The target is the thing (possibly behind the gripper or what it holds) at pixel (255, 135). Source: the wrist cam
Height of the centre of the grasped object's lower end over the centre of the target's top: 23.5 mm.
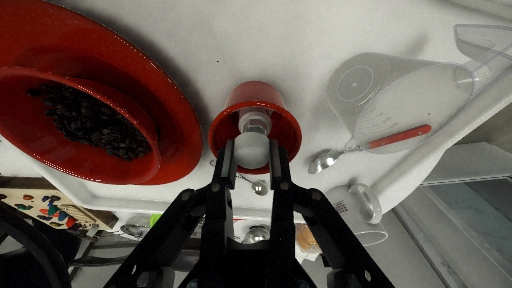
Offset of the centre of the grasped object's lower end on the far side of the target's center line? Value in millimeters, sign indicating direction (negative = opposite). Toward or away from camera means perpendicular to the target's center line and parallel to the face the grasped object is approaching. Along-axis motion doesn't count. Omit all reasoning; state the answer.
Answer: -7.3
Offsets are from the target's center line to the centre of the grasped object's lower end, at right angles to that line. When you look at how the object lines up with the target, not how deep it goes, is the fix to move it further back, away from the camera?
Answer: Yes
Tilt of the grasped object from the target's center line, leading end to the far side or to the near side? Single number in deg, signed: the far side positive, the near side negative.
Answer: -11
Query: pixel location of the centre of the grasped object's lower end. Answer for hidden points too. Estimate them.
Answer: (252, 144)
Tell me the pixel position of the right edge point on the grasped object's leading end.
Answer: (270, 145)
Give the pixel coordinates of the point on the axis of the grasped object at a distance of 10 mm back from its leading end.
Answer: (251, 154)
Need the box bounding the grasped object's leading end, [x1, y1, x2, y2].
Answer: [233, 132, 270, 155]
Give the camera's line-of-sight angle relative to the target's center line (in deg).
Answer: 36
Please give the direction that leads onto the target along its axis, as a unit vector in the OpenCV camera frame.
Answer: [-0.01, -0.64, 0.77]
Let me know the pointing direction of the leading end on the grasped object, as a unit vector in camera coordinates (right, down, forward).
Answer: [0.01, -0.77, 0.64]
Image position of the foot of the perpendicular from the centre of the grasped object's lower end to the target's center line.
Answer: (255, 150)
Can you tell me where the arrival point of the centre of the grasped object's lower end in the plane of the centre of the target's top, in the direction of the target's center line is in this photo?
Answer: (252, 129)
